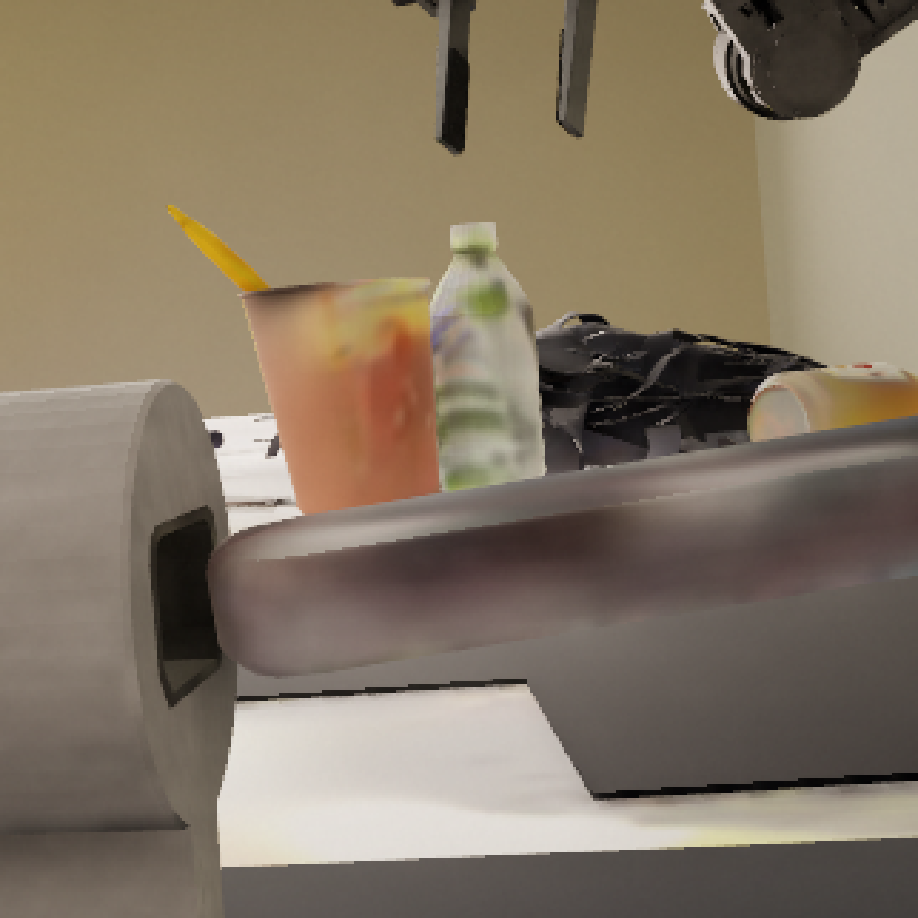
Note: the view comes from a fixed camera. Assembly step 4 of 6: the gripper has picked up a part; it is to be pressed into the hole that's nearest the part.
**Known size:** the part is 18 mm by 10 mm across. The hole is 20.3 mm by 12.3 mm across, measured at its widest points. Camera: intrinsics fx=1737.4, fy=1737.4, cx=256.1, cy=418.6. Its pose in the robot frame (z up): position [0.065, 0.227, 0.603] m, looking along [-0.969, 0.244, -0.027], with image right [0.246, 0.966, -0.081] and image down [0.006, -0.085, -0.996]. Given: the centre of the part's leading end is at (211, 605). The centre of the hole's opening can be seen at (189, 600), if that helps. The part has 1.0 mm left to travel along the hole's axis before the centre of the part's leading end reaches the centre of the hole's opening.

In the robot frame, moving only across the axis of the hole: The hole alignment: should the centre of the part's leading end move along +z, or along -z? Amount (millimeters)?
+z, 1.0 mm
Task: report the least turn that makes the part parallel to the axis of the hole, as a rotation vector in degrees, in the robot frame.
[-4, 2, -12]
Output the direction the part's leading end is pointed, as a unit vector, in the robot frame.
[-0.23, -0.97, -0.08]
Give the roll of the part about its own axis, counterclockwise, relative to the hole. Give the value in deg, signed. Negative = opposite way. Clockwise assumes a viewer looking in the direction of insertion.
9
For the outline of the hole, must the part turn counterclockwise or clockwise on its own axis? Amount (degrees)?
clockwise, 9 degrees
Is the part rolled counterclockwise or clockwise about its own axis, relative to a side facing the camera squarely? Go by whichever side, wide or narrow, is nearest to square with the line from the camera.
counterclockwise
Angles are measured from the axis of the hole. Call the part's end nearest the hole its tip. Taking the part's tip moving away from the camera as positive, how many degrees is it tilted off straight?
-11°
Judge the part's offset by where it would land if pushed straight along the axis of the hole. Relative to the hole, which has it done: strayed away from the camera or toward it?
away
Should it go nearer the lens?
Yes
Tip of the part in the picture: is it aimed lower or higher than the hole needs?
lower
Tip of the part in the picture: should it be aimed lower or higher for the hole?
higher
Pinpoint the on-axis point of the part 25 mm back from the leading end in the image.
(502, 558)
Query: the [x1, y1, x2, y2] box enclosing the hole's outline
[155, 519, 219, 689]
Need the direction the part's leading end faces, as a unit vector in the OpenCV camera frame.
[-0.99, 0.16, -0.01]
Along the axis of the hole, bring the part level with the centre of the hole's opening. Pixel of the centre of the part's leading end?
(200, 606)
